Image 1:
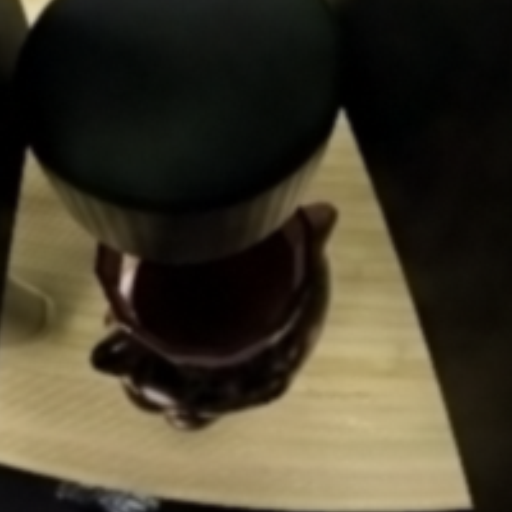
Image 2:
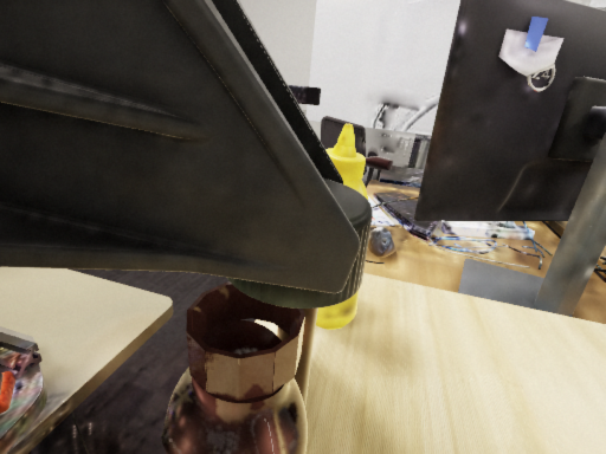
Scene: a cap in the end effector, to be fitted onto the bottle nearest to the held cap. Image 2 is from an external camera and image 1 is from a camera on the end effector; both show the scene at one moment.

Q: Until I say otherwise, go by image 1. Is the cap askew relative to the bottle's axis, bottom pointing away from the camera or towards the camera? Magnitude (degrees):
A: away, 1.0 deg
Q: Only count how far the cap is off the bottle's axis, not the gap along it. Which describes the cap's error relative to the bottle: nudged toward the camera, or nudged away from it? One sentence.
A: It's nudged away from the camera.
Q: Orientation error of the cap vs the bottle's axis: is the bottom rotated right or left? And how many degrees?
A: left, 0.4 deg
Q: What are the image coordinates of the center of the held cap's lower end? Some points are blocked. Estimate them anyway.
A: (184, 126)
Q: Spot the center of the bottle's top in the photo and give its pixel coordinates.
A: (203, 249)
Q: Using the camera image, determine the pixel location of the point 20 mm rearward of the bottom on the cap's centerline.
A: (173, 46)
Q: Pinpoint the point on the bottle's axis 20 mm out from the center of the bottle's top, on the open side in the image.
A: (197, 207)
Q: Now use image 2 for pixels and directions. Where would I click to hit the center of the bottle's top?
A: (247, 312)
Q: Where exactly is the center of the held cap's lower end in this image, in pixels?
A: (295, 263)
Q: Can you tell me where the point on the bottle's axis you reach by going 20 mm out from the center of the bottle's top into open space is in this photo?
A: (248, 251)
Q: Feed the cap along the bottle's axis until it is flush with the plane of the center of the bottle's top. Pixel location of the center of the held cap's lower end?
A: (290, 314)
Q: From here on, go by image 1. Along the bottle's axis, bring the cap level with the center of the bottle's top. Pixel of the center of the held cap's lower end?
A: (191, 174)
